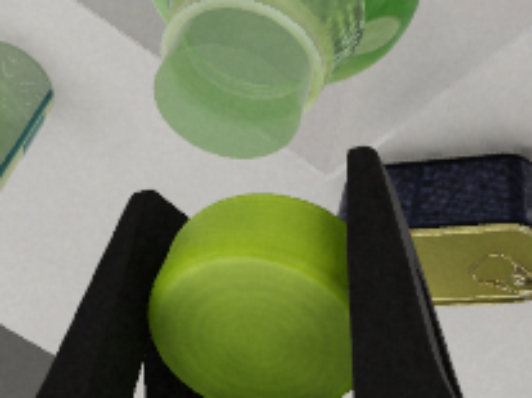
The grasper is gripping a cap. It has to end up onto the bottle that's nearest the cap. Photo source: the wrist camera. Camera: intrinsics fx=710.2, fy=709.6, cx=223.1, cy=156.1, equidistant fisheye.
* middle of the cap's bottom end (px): (273, 286)
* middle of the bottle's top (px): (225, 105)
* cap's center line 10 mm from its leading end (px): (258, 334)
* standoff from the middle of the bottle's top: 31.4 mm
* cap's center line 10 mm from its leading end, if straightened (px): (255, 348)
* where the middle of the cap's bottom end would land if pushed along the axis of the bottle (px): (313, 131)

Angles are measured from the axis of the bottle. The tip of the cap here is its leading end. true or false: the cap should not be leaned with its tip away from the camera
true

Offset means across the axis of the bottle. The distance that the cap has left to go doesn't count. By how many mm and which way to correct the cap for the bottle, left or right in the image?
15.4 mm left

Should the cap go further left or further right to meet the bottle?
left
